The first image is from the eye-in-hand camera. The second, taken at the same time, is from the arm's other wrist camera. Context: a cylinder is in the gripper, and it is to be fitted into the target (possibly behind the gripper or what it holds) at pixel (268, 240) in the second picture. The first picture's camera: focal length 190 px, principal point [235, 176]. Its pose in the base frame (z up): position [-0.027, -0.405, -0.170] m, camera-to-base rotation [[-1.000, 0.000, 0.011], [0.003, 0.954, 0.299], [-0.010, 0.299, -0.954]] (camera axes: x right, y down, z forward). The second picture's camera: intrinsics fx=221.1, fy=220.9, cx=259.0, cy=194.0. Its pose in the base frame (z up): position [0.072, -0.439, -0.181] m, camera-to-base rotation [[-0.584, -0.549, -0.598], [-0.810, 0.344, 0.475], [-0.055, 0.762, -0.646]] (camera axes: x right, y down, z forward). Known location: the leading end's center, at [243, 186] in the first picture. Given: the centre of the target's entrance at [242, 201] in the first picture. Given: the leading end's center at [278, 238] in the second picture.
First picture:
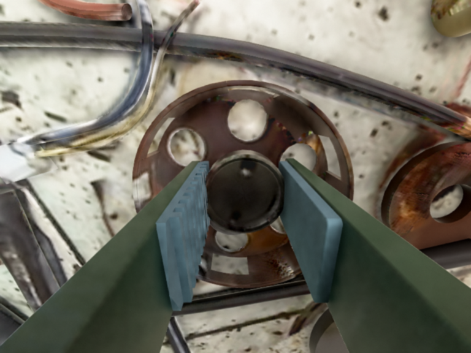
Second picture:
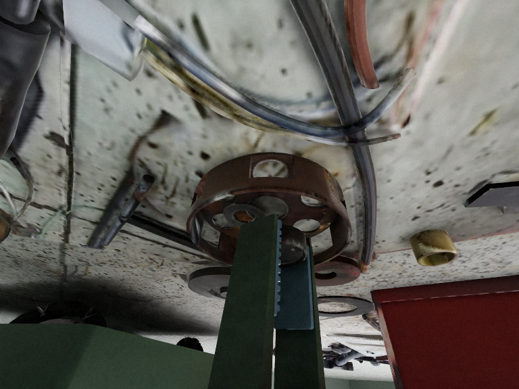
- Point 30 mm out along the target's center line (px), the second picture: [266, 290]

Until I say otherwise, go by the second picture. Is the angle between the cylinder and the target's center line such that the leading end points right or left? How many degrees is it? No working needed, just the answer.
0°
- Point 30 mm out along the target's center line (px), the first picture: [245, 244]
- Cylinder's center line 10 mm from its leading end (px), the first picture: [243, 195]
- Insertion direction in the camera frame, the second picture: [0.06, -0.76, 0.65]
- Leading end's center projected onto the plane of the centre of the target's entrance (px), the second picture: [278, 237]
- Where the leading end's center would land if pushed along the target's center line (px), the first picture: [242, 186]

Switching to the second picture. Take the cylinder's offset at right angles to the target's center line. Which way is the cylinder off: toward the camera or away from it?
Toward the camera, 4 mm.

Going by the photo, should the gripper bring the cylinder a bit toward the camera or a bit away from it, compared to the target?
A bit away from the camera, 4 mm.

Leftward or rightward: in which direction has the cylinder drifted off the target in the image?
Rightward

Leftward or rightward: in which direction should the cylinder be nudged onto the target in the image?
Leftward
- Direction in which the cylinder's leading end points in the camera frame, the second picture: [0.05, -0.76, 0.65]
